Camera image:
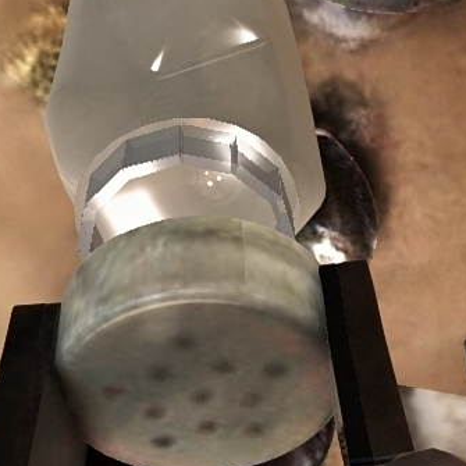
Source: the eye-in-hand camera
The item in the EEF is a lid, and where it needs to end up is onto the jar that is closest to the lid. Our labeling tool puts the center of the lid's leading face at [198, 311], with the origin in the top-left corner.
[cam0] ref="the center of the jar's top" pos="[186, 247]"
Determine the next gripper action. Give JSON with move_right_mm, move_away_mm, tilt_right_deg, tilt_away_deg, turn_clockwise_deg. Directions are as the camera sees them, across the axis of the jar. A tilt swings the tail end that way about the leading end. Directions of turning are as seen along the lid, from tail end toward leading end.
{"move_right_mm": -2.0, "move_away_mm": -0.7, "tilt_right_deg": -1, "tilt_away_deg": -7, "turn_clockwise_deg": 0}

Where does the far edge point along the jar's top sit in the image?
[186, 327]

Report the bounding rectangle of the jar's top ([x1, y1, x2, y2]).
[77, 155, 293, 326]

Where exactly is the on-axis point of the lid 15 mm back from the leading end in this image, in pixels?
[199, 392]

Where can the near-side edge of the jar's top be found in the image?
[186, 154]

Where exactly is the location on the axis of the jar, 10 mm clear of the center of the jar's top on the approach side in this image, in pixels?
[185, 286]

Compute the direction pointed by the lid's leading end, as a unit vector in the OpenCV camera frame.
[-0.02, -0.71, 0.70]

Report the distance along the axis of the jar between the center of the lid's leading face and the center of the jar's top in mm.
14.8 mm

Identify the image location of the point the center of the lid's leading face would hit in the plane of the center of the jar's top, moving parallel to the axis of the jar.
[198, 250]

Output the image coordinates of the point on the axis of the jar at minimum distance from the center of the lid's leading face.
[185, 307]

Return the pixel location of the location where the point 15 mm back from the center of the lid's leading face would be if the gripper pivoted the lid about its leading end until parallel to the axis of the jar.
[198, 383]
